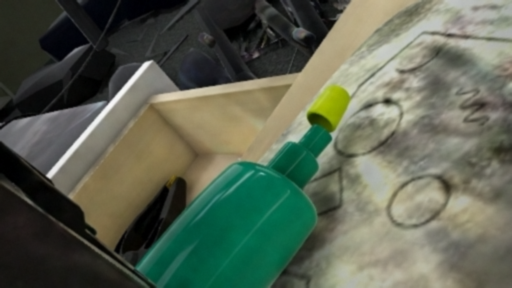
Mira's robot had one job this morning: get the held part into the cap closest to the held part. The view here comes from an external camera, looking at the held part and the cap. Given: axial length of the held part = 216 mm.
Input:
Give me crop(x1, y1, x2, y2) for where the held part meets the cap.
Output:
crop(250, 80, 360, 190)
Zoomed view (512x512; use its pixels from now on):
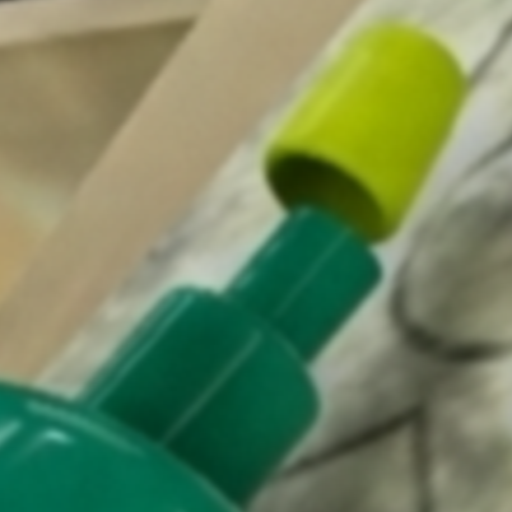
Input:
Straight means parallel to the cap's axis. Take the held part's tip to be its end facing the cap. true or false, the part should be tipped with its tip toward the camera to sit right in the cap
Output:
false
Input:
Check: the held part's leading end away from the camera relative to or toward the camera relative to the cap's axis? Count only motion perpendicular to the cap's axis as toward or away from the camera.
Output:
away
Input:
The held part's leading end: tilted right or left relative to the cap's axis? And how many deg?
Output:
right, 7.6°
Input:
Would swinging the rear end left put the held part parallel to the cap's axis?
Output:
no
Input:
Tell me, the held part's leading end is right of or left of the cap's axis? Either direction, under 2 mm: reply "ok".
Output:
right
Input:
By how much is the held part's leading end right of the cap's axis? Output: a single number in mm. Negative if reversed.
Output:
2.6
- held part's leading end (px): (337, 244)
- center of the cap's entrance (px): (326, 198)
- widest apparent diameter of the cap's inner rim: 127 px
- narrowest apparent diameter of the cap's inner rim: 65 px
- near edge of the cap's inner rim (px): (344, 170)
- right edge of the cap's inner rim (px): (380, 233)
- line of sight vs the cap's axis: 59.2°
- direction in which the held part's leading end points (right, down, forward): [0.64, -0.72, 0.27]
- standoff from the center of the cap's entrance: 2.2 mm
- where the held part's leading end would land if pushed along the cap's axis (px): (351, 223)
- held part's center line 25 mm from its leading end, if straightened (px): (177, 499)
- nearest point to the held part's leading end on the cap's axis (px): (312, 219)
